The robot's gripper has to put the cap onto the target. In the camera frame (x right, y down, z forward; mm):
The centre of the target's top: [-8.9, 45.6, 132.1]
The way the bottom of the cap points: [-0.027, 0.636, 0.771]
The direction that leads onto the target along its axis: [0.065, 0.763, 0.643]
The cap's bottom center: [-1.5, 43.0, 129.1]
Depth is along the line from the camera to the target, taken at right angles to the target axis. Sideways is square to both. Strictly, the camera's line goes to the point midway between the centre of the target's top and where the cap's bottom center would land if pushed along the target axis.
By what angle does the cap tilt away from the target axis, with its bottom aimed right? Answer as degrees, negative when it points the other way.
-3

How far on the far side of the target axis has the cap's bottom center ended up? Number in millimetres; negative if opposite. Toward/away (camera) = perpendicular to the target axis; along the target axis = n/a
-2

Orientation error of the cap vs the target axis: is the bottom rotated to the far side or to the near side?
Far side

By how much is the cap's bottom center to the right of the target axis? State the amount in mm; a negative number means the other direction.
7
